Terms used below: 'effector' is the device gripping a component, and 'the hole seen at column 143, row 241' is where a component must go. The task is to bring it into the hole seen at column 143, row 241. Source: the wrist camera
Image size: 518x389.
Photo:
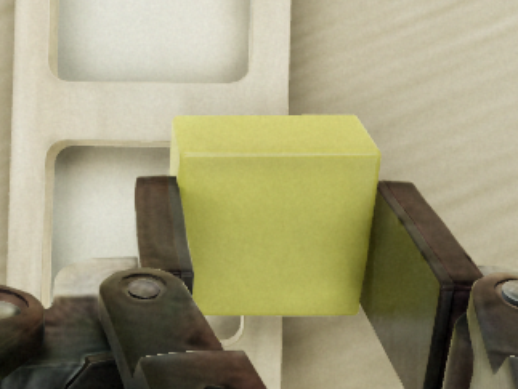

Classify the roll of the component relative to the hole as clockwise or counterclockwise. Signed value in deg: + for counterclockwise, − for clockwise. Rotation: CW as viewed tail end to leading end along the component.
1
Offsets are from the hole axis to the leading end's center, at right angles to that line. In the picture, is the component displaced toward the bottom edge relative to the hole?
No
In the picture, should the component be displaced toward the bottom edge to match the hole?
Yes
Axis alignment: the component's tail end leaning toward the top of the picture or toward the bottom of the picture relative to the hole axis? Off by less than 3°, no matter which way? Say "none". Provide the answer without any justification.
Down
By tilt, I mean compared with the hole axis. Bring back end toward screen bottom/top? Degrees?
Toward screen top, 28°
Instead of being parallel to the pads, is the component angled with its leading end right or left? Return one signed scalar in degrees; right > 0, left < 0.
0
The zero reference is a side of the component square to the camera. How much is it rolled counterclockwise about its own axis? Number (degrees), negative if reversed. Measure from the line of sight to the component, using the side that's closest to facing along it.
-22
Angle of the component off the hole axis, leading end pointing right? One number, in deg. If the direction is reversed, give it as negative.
-6
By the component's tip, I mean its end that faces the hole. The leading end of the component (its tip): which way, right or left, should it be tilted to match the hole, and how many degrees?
Right, 6°
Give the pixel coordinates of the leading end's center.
(257, 194)
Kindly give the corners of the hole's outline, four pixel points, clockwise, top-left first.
(46, 139), (249, 143), (243, 347), (38, 337)
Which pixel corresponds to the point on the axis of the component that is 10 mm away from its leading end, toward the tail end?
(266, 219)
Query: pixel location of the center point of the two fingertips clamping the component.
(265, 230)
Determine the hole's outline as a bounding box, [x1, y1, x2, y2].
[38, 139, 249, 347]
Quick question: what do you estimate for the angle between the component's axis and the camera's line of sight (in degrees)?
28
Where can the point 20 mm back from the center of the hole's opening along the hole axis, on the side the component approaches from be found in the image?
(137, 242)
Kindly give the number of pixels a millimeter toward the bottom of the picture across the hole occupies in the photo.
5.1
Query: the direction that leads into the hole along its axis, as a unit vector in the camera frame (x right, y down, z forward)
[0.14, 0.04, 0.99]
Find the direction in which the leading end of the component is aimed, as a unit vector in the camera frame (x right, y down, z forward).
[0.03, -0.44, 0.90]
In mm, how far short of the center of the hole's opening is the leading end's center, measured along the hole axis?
Can't tell exactly from nearly end-on: about 4 to 24 mm. A side view would help.
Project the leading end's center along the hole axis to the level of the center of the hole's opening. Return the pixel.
(253, 197)
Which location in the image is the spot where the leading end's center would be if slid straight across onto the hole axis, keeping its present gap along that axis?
(139, 241)
